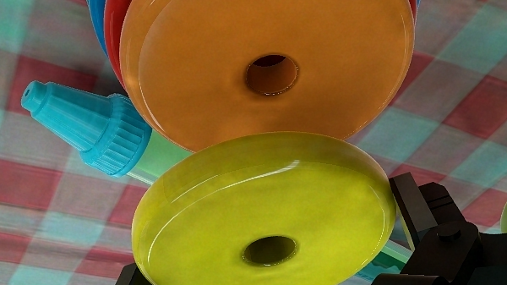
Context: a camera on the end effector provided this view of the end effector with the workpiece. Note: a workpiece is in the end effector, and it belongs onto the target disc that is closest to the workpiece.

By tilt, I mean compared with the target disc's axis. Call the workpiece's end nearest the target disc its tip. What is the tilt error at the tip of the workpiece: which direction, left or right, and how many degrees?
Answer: Left, 3°

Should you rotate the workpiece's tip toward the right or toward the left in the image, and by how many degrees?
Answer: Toward the right, 3°

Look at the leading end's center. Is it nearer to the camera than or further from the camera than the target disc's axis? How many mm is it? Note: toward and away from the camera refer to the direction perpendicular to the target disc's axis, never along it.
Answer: further, 26.9 mm

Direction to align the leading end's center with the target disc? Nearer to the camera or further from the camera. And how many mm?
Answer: nearer, 26.9 mm

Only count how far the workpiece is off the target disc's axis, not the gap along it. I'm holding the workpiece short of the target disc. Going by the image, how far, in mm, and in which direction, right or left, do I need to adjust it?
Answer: 9.3 mm, right
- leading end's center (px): (262, 211)
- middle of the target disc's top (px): (271, 75)
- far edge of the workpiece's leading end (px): (273, 270)
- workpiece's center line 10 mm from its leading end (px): (267, 239)
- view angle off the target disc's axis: 42 deg
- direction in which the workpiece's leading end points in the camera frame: [-0.17, -0.75, 0.64]
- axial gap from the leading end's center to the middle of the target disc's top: 29.0 mm
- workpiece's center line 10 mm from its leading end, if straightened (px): (266, 239)
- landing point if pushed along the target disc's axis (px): (252, 140)
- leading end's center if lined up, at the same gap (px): (285, 148)
